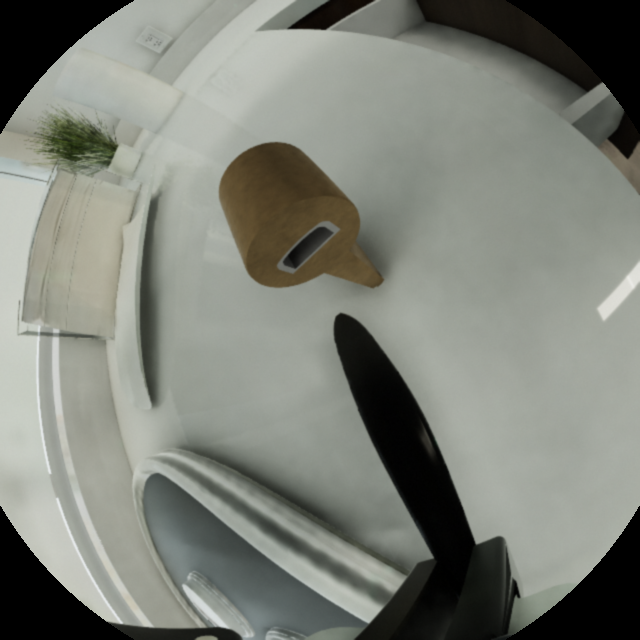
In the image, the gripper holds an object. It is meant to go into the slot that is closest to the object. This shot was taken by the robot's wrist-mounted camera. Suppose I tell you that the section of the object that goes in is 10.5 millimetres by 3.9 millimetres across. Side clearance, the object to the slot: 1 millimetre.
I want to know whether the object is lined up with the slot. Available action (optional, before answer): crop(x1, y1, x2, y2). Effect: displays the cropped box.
crop(170, 160, 470, 460)
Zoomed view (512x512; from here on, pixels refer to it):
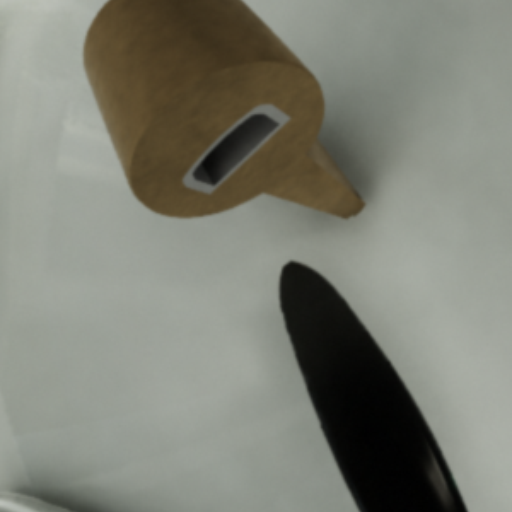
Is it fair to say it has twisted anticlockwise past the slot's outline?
No
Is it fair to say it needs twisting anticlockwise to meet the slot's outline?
Yes
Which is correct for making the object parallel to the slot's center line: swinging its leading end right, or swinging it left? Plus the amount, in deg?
Left, 1.2°
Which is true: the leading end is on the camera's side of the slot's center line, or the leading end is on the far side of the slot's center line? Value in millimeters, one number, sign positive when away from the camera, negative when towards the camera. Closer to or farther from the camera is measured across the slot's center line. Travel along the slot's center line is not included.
14
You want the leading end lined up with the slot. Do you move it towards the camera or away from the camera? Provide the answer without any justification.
Towards
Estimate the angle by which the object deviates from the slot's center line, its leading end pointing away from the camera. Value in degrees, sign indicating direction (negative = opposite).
1.5
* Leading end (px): (288, 264)
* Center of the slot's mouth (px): (233, 149)
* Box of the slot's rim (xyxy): [193, 113, 279, 185]
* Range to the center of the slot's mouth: 5.6 cm
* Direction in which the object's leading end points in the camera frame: [-0.42, -0.82, 0.38]
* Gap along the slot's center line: 12 mm
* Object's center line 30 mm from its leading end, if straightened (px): (394, 451)
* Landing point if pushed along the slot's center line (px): (251, 202)
